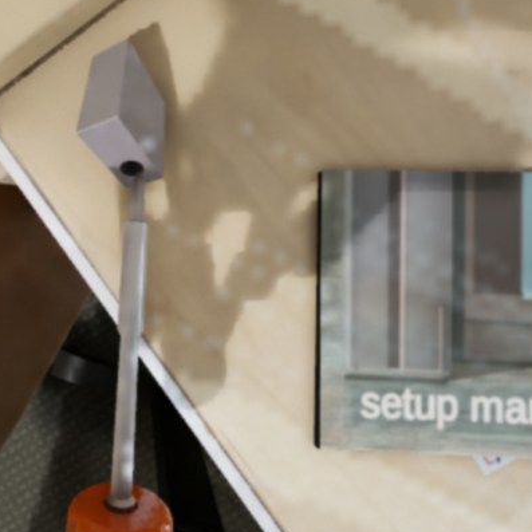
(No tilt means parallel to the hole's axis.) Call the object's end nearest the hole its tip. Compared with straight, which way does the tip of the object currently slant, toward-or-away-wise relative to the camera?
Toward the camera

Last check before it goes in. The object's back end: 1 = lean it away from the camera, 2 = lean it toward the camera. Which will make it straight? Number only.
2

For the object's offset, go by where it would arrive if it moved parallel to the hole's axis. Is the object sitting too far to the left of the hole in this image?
No

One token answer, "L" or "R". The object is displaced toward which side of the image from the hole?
R

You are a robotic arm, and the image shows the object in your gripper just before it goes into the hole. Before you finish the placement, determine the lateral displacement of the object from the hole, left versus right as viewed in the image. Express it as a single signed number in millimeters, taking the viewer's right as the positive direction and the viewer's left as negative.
+2.9 mm
